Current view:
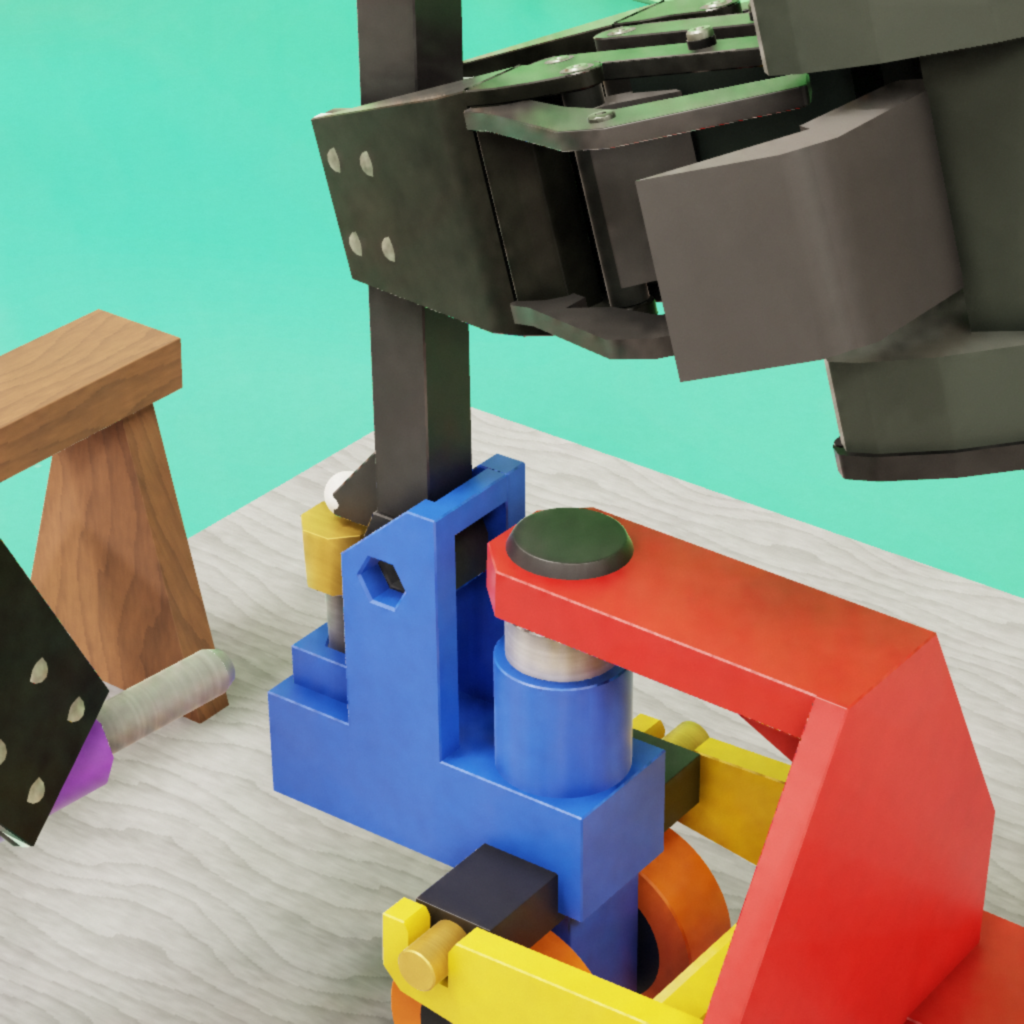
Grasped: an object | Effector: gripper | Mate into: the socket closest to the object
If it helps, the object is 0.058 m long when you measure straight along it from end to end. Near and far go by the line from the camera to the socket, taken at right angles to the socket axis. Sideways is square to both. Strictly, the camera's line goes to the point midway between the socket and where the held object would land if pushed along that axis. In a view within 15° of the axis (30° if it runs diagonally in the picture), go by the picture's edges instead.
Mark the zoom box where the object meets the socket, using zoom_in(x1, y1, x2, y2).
zoom_in(90, 390, 530, 830)
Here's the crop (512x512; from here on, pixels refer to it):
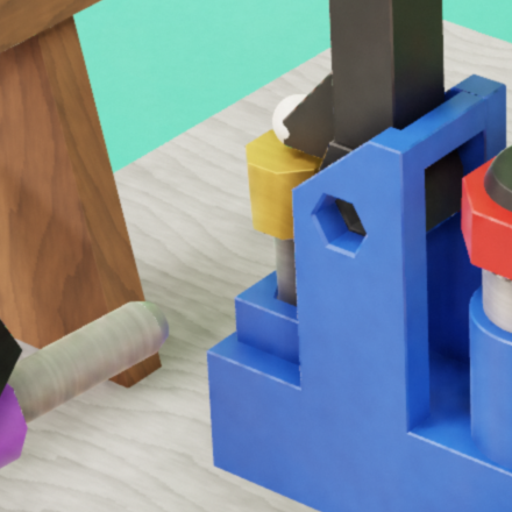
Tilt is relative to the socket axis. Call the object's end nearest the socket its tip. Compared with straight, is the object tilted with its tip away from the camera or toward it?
It's tilted with its tip toward the camera.
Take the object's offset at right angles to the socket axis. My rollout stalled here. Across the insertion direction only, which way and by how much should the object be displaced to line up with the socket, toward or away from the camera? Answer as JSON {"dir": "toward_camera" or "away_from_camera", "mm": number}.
{"dir": "toward_camera", "mm": 2}
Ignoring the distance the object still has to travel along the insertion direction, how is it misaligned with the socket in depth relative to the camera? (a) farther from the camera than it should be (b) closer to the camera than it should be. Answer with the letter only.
a
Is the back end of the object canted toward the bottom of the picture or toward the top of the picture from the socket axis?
up
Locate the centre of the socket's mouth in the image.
(339, 225)
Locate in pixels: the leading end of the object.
(154, 321)
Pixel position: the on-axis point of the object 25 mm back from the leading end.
(20, 393)
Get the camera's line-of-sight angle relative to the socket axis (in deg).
48.7 deg
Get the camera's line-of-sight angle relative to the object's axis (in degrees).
54.5 deg
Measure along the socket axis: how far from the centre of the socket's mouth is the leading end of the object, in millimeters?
37 mm
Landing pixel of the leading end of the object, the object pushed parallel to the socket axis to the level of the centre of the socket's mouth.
(321, 210)
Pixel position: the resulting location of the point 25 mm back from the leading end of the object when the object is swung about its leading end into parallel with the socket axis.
(30, 403)
